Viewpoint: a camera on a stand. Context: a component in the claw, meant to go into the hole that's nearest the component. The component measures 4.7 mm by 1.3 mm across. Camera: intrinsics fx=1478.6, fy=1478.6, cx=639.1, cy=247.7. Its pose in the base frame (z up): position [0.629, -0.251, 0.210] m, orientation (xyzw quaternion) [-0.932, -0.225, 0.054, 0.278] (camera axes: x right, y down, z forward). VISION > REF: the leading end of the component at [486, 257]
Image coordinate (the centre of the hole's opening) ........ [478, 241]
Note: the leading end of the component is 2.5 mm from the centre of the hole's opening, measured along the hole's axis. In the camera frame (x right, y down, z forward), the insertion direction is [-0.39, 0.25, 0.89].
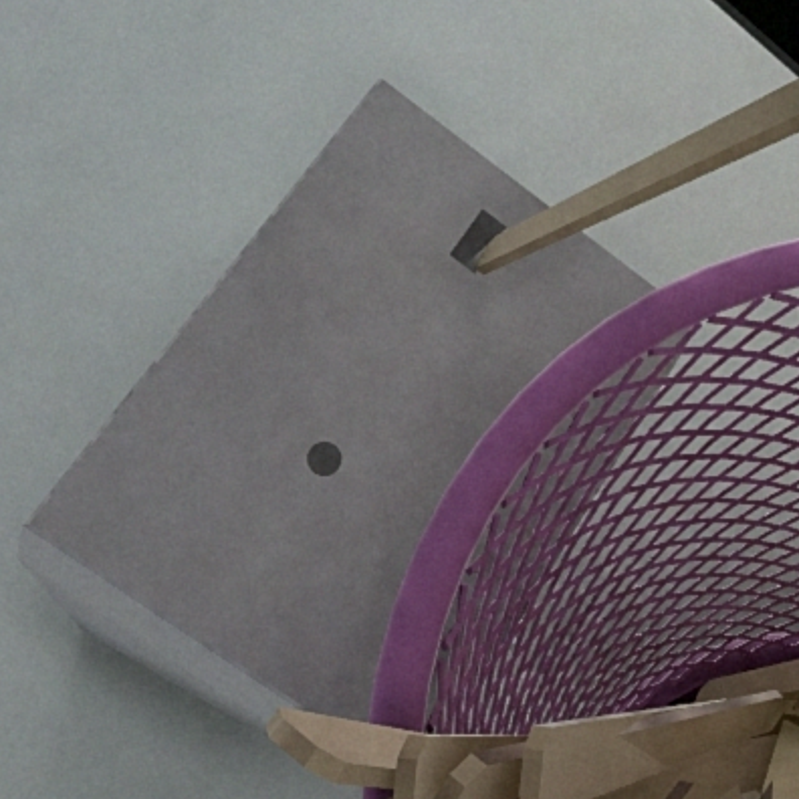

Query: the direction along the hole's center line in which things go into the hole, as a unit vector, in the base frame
[-0.45, 0.08, -0.89]

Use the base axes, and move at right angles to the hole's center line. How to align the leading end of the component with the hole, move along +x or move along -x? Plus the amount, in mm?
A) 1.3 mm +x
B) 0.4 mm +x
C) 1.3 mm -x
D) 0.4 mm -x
C

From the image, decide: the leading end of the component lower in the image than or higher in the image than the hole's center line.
lower

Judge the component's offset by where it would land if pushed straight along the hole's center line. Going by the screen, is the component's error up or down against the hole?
The error is down on the screen.

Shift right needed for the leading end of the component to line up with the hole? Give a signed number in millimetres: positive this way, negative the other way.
-0.2

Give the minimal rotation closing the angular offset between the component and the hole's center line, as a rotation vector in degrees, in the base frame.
[-4, -3, 2]

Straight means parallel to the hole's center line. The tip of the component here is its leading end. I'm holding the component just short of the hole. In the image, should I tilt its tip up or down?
Down

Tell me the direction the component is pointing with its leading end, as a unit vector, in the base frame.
[-0.50, 0.16, -0.85]

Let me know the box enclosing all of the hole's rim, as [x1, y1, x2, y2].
[449, 208, 507, 274]

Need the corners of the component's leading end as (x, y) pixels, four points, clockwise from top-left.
[492, 237], [501, 244], [479, 276], [470, 270]

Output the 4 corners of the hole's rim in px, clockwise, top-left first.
[482, 208], [507, 227], [475, 274], [449, 254]

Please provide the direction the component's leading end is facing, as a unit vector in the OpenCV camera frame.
[-0.39, 0.15, 0.91]

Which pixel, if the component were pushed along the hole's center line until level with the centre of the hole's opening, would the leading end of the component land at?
[479, 262]

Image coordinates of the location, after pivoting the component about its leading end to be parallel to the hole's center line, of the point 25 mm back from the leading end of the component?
[560, 195]

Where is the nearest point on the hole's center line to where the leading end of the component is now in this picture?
[484, 235]
